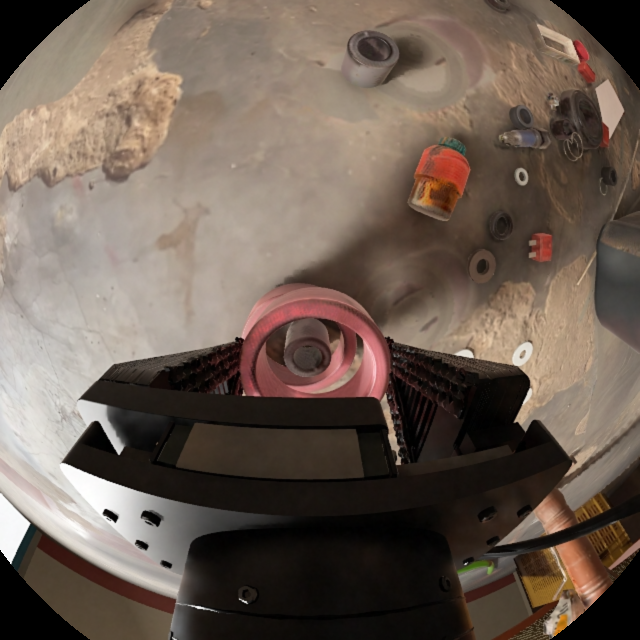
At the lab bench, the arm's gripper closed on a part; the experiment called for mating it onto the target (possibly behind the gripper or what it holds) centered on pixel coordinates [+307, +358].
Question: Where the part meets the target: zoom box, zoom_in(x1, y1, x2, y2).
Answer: zoom_in(190, 270, 370, 450)
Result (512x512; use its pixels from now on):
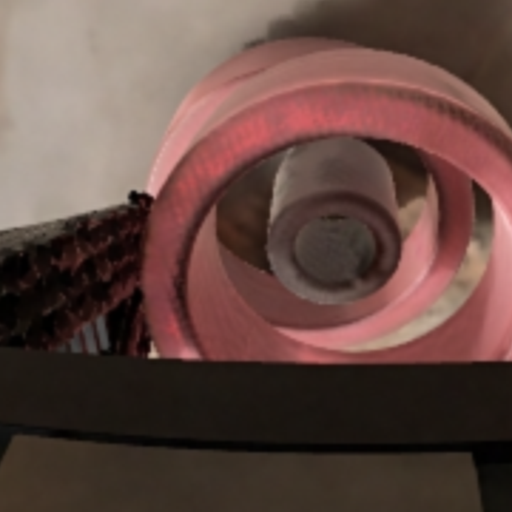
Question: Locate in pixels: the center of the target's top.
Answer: (335, 251)
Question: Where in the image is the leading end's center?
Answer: (354, 229)
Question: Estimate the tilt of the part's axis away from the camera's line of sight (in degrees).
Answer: 23°
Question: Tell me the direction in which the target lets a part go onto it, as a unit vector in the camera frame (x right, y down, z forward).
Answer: [-0.05, -0.40, 0.91]
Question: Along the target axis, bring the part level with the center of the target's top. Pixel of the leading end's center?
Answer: (353, 209)
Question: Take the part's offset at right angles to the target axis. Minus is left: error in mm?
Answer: 4.1 mm
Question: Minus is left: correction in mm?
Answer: -4.1 mm
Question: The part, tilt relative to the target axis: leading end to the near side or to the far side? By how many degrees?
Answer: Far side, 7°
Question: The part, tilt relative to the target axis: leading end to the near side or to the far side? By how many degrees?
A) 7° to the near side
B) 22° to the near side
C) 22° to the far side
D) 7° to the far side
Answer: D
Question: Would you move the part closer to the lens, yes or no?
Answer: No
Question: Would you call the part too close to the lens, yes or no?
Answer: Yes
